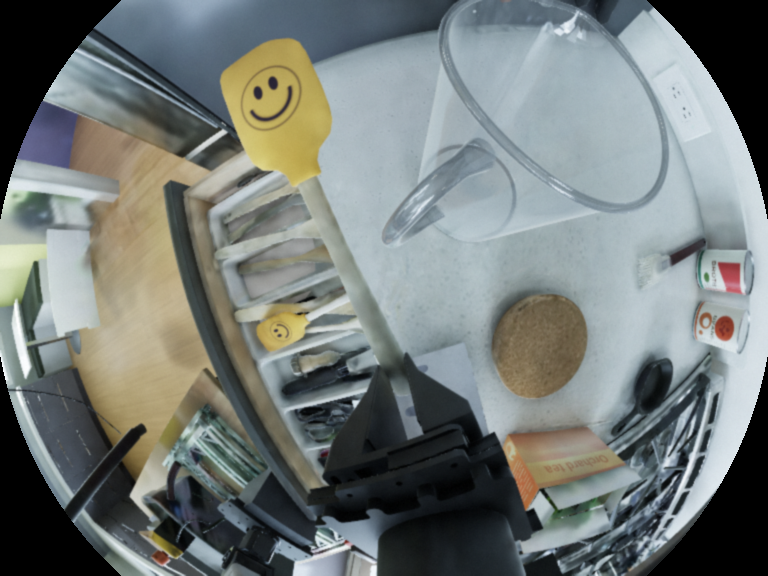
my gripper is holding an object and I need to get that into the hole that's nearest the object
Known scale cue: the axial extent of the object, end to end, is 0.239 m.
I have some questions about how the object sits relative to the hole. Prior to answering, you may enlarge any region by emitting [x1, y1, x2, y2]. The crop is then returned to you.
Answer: [350, 310, 490, 450]
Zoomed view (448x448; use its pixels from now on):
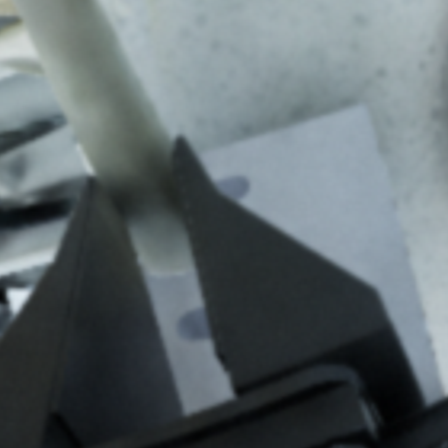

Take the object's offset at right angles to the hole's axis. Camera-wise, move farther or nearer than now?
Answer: Farther

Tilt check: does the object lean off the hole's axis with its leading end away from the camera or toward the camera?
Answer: Toward

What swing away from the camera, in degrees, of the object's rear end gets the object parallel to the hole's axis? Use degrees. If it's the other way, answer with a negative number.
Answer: -6

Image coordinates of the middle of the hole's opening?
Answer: (219, 319)

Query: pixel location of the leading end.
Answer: (188, 265)

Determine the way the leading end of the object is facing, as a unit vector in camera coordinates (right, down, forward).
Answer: [0.38, 0.86, 0.34]

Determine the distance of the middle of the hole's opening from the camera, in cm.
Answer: 21.5 cm

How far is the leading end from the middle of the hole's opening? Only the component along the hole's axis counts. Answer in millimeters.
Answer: 27.3 mm

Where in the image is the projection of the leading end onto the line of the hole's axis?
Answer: (181, 256)

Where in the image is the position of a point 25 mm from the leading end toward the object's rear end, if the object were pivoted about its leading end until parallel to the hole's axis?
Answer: (146, 195)

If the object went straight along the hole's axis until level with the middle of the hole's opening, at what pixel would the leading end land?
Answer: (226, 327)

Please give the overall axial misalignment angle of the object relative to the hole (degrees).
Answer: 7°
